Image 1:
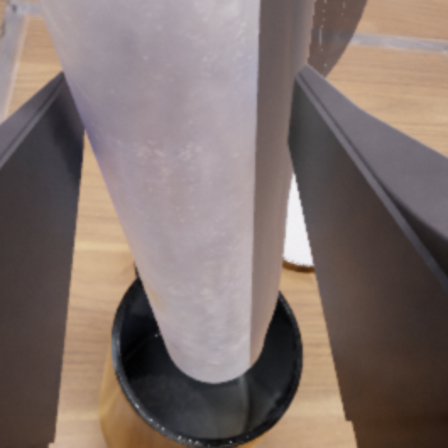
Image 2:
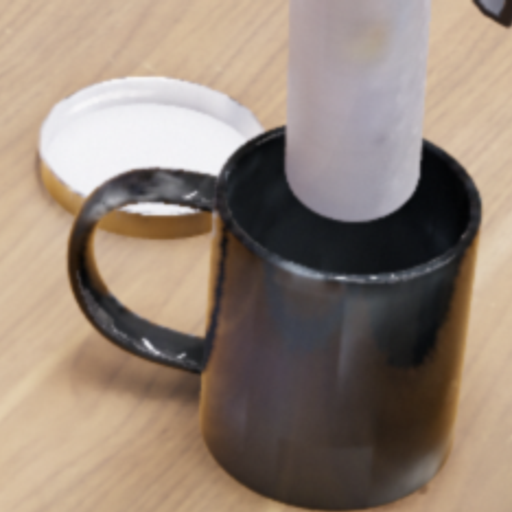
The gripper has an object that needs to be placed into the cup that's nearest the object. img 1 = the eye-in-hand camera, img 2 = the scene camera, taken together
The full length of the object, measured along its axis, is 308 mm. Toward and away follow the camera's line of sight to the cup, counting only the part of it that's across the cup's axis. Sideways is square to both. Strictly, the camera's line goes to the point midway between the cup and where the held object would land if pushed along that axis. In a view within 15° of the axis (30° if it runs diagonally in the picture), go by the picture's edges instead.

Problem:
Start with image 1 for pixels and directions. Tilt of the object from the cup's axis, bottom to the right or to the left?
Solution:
right
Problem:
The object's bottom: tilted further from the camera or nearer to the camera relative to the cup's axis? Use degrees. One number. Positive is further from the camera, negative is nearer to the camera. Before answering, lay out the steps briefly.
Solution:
Bottom at (214, 329)
50 mm back along its center line: (210, 291)
If it were straight, that would be at (239, 281)
The difference has a component of 21.0 px nearer to the camera
At about 2.32 px/mm, that's 21.0 / 2.32 = 9.1 mm
Its back end leans asin(9.1 / 50) = 10° that way, so its bottom points further from the camera
=> 10
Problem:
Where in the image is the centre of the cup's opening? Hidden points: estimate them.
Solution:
(209, 338)
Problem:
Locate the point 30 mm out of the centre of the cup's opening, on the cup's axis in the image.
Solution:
(222, 312)
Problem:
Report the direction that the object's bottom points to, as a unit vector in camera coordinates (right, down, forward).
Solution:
[0.04, 0.59, 0.80]
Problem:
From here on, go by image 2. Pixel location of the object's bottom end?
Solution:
(352, 170)
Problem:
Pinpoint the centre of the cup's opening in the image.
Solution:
(349, 196)
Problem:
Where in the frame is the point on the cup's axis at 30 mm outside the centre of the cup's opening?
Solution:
(356, 124)
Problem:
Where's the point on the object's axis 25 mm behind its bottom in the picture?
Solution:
(354, 122)
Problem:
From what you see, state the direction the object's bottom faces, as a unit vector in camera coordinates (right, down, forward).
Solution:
[-0.08, 0.57, 0.82]
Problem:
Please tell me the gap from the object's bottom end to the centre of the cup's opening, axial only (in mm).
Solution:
10.8
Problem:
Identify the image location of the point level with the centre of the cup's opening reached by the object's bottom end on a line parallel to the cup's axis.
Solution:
(350, 196)
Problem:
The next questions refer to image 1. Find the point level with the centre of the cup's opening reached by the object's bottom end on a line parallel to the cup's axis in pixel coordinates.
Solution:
(210, 338)
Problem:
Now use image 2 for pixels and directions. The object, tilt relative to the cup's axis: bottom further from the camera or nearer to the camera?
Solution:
further
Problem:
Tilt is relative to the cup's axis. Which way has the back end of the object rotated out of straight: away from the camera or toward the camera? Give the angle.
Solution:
Toward the camera, 14°
